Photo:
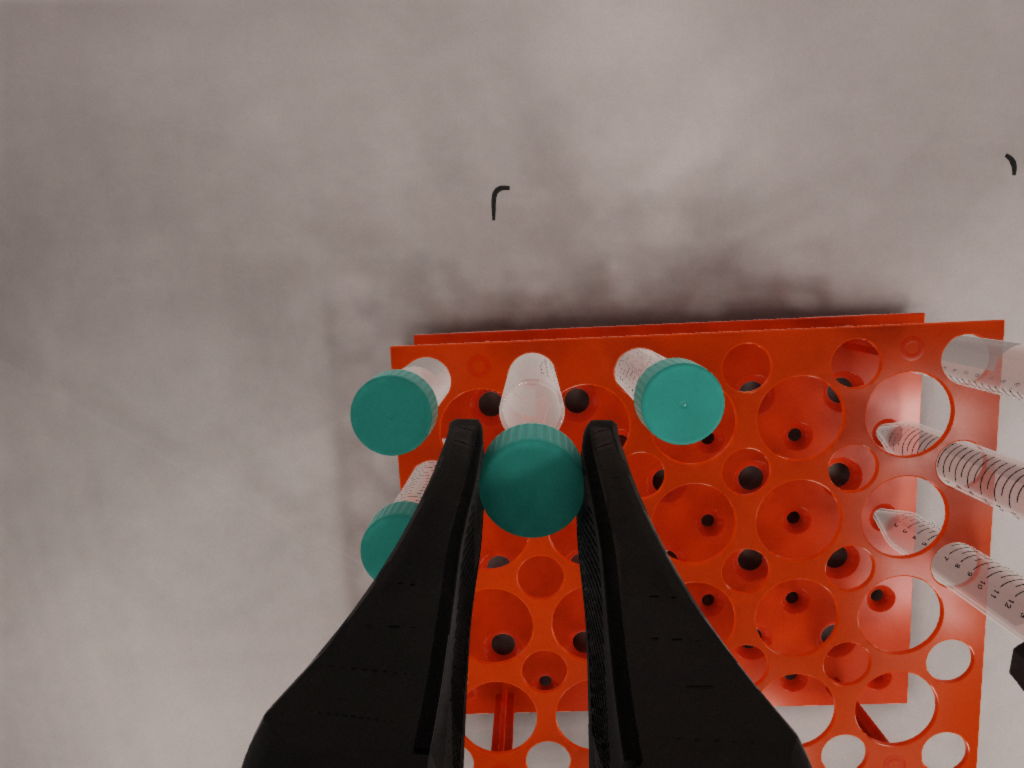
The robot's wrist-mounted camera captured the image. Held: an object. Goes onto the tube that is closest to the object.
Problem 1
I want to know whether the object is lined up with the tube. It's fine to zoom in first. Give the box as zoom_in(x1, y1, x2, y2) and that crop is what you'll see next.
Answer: zoom_in(410, 280, 640, 510)
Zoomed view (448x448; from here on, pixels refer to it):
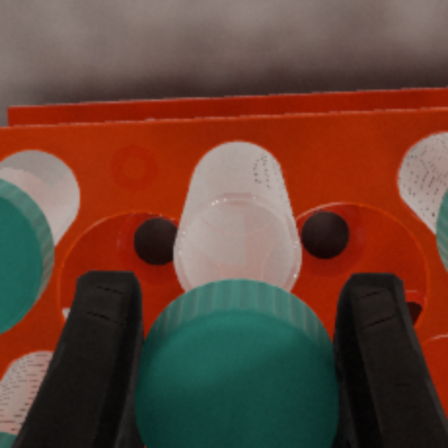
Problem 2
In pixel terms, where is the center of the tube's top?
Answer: (237, 255)
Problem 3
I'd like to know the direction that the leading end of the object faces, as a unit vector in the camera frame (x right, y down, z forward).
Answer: [0.04, -0.24, 0.97]
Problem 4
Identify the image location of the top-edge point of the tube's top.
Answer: (237, 191)
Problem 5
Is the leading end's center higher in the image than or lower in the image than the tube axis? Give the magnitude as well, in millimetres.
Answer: lower, 7.2 mm
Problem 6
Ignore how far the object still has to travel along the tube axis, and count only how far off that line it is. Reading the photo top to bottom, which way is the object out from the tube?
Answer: Toward the bottom
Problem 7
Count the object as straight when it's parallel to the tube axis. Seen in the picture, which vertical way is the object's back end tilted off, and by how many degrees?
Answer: Down, 5°
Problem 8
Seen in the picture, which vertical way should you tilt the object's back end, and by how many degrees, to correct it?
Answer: Up, 5°
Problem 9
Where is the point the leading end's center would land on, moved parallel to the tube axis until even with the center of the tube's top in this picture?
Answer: (237, 309)
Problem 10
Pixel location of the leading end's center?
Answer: (237, 371)
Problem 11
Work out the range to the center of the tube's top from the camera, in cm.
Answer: 17.0 cm
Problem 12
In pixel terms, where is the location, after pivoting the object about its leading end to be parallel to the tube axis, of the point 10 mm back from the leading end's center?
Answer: (238, 399)
